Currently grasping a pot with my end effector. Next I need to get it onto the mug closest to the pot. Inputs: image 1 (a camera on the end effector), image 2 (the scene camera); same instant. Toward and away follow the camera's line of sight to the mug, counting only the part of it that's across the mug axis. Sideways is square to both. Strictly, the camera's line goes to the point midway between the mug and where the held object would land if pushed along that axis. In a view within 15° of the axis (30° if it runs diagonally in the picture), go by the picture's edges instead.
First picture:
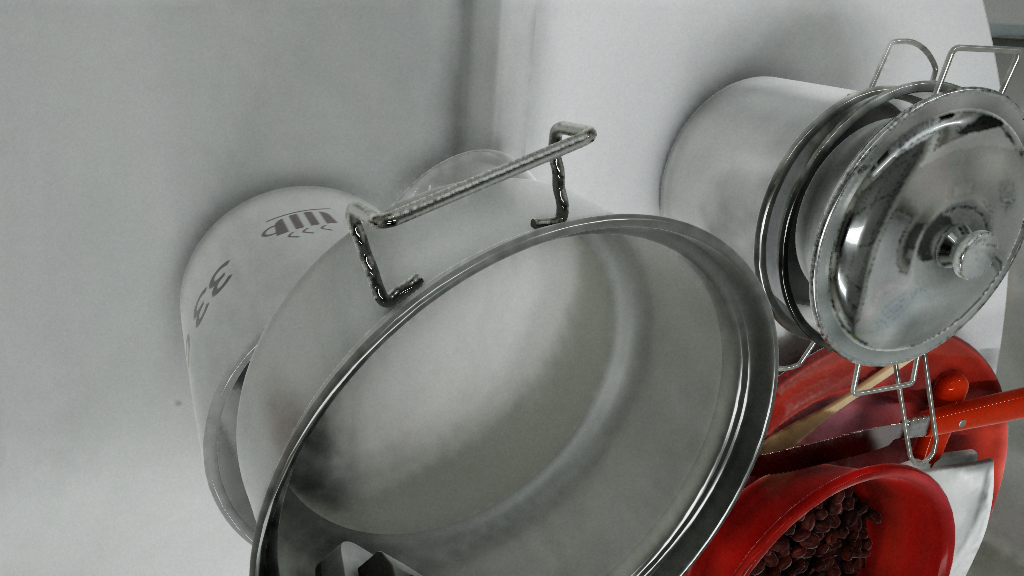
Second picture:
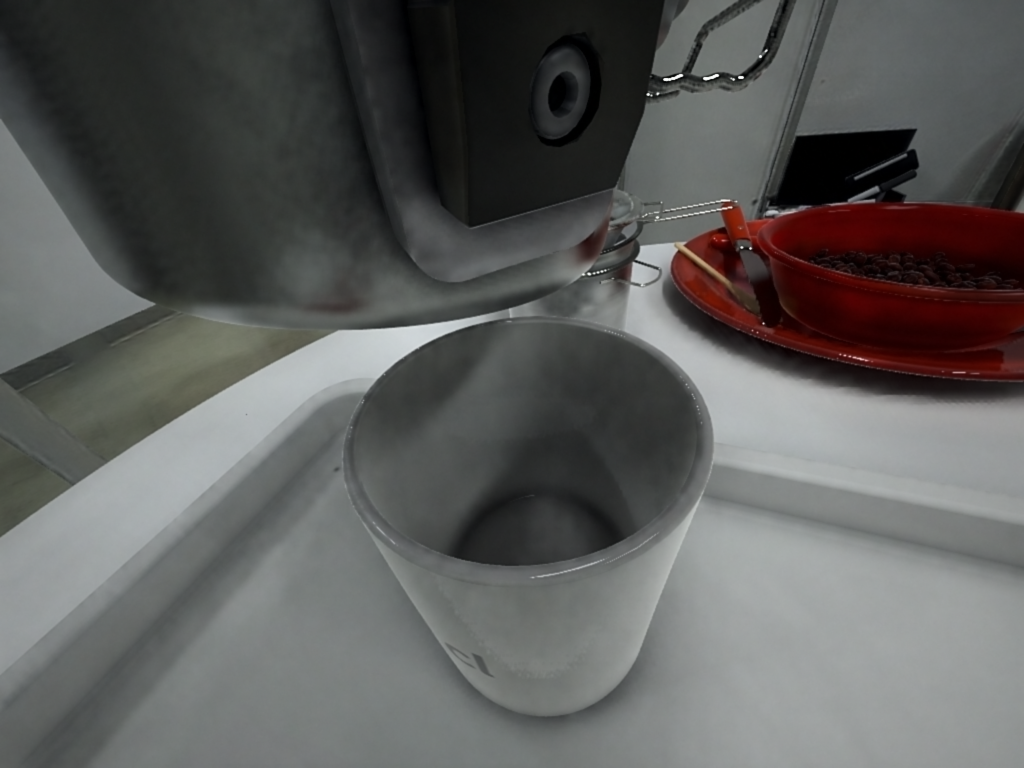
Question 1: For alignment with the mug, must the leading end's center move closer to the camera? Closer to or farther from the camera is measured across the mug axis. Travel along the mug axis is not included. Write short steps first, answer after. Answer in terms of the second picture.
The second picture: leading end at (394, 246), mug at (519, 399)
The first picture: leading end at (457, 379), mug at (377, 435)
Let g be the gap along the axis, d the offset away from the second picture's camera, and s the offset to the right in the second picture
s ≈ -19.7 mm
In the second picture it looks 36.6 mm out along the axis: 0.74 g + 0.66 d + 0.11 s = 36.6
In the first picture it looks 19.2 mm across the axis (right is positive): 0.98 d + 0.19 s = 19.2
Solving: g = 31.5 mm, d = 23.4 mm
Final answer: Yes

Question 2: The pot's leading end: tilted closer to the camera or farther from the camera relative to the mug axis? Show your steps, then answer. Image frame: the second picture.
Leading end at (394, 246)
10 mm back along its center line: (386, 195)
If it were straight, that would be at (378, 196)
The difference has a component of 0.4 px farther from the camera
At about 1.04 px/mm, that's 0.4 / 1.04 = 0.4 mm
Its back end leans asin(0.4 / 10) = 2° that way, so its leading end points closer to the camera
Final answer: Closer

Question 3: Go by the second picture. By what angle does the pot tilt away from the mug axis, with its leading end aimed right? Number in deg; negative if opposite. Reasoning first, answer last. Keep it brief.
Leading end at (394, 246)
10 mm back along its center line: (386, 195)
If it were straight, that would be at (378, 196)
The difference has a component of 7.9 px right
At about 5.04 px/mm, that's 7.9 / 5.04 = 1.6 mm
Its back end leans asin(1.6 / 10) = 9° that way, so its leading end points left
Final answer: -9

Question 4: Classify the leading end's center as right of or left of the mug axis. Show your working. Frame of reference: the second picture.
Leading end at (394, 246), mug at (519, 399)
Gap along the axis ≈ 31.3 mm
Pushed straight on, it lands at (429, 361)
Its miss has a component of 78.5 px left
Scale that way ≈ 3.98 px/mm
Offset = 78.5 / 3.98 = 19.7 mm
Final answer: Left
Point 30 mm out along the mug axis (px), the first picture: (412, 505)
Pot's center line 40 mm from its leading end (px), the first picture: (564, 504)
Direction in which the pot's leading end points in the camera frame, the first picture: [-0.50, -0.43, 0.76]
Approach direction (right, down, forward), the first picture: [-0.40, -0.34, 0.85]
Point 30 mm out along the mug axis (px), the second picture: (504, 274)
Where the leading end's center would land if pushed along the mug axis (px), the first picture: (413, 322)

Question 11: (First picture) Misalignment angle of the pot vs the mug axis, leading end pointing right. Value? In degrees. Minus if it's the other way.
-3

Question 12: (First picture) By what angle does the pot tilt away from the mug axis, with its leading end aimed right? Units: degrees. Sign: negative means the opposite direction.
-3
